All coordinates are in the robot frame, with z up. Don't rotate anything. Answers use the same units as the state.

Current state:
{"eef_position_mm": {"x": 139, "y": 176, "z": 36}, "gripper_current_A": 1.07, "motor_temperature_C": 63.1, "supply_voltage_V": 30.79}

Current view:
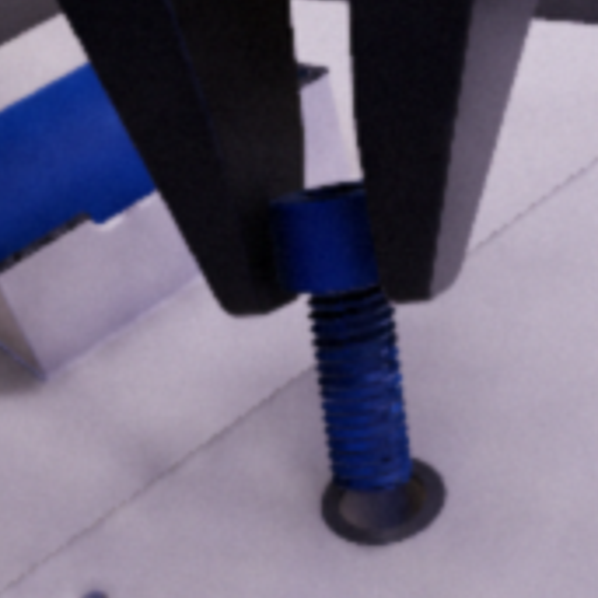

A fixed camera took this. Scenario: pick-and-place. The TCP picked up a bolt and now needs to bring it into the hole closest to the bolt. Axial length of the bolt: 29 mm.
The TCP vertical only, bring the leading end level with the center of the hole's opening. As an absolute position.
{"x": 139, "y": 176, "z": 33}
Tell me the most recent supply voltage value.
30.79 V
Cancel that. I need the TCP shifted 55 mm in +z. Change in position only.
{"x": 0, "y": 0, "z": 55}
